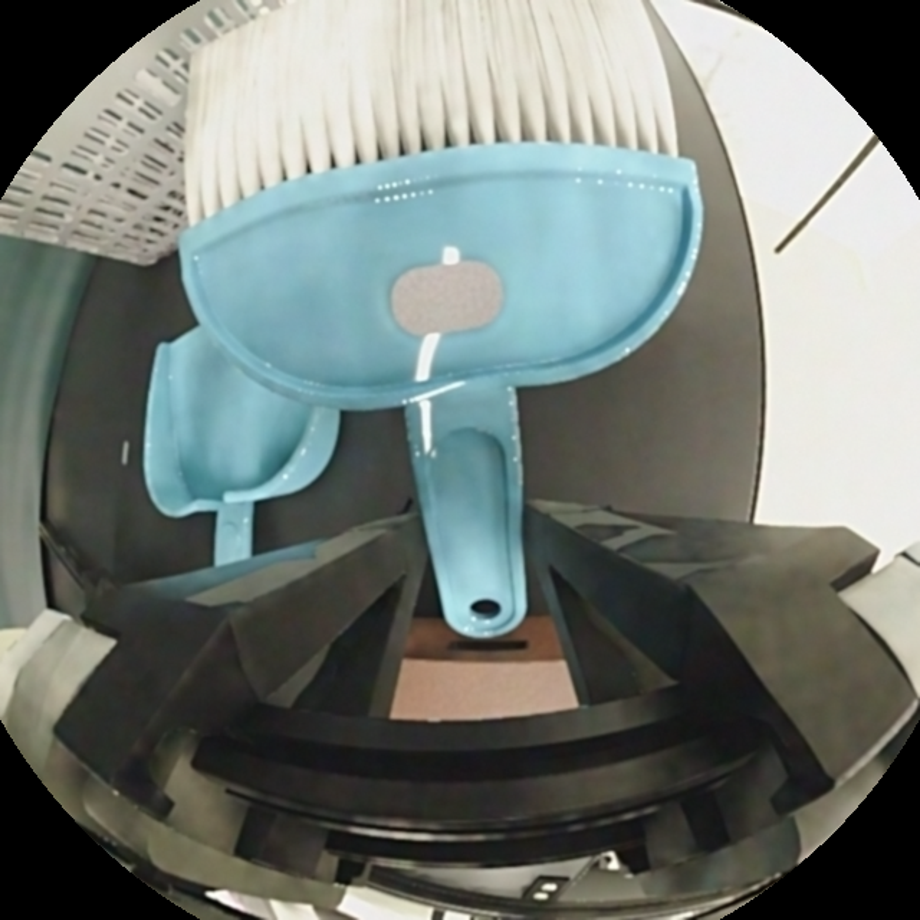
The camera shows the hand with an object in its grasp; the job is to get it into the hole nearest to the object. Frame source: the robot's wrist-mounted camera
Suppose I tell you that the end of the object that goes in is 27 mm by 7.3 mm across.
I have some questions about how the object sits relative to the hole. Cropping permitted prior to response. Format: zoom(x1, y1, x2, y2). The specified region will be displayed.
zoom(330, 440, 660, 770)
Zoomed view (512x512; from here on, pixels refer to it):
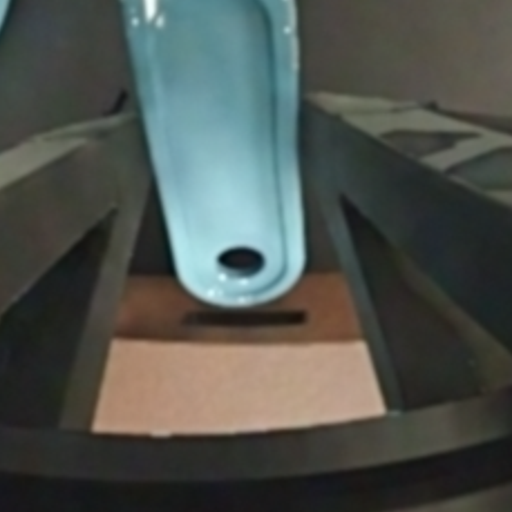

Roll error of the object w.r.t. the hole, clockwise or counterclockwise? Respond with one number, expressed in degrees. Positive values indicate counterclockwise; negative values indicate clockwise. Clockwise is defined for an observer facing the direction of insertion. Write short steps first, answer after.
Across its leading end, its midline runs from (215,297) to (269,293)
Matched to the hole, that would run from (216,294) to (269,296)
So it's rolled about 9° counterclockwise
Answer: 9

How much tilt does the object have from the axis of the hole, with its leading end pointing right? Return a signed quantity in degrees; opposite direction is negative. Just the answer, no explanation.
1

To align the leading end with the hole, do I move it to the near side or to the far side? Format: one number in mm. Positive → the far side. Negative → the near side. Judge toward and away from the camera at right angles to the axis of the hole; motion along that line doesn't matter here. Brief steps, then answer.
Leading end at (242,295), hole at (244,319)
Gap along the axis ≈ 7.0 mm
Pushed straight in, it lands at (244,322)
Its miss has a component of 3.0 px to the near side
Scale that way ≈ 1.81 px/mm
Offset = 3.0 / 1.81 = 1.7 mm
Answer: 1.7

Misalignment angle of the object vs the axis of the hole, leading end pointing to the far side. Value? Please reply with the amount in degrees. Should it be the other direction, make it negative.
29

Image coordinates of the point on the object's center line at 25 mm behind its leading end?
(235,221)

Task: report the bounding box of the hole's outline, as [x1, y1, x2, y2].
[182, 310, 304, 325]

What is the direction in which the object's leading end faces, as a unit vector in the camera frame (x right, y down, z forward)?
[0.10, 0.90, 0.43]

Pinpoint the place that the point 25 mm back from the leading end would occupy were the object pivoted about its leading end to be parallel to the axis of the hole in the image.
(235,192)
